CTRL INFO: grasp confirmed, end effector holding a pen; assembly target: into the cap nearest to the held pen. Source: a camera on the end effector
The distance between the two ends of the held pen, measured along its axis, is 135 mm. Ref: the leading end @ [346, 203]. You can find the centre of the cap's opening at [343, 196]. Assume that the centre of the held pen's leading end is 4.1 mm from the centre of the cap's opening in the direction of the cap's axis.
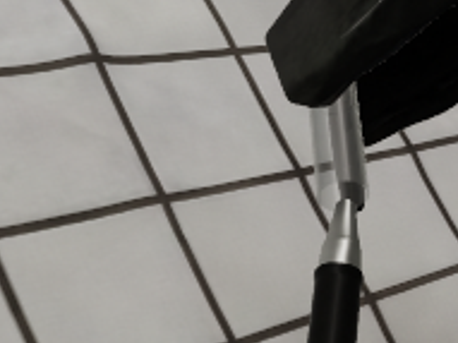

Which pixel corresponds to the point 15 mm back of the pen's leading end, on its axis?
[339, 273]
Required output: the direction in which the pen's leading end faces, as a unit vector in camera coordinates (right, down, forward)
[0.11, -0.83, 0.54]
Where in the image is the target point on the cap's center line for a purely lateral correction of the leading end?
[345, 214]
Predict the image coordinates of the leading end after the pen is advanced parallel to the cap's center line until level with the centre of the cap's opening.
[344, 185]
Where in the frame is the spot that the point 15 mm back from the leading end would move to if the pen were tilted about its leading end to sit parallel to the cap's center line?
[354, 275]
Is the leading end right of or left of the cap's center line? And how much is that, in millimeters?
0.4 mm right
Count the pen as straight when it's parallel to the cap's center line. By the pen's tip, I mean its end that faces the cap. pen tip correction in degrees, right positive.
-10
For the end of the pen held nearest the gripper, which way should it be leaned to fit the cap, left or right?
right
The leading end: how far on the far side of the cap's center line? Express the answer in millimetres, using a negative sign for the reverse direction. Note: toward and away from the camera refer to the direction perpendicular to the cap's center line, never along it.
-3.5
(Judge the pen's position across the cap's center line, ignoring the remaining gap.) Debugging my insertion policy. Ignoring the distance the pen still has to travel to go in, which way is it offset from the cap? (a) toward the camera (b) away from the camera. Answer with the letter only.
a
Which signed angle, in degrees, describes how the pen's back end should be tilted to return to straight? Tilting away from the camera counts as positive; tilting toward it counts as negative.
+3°
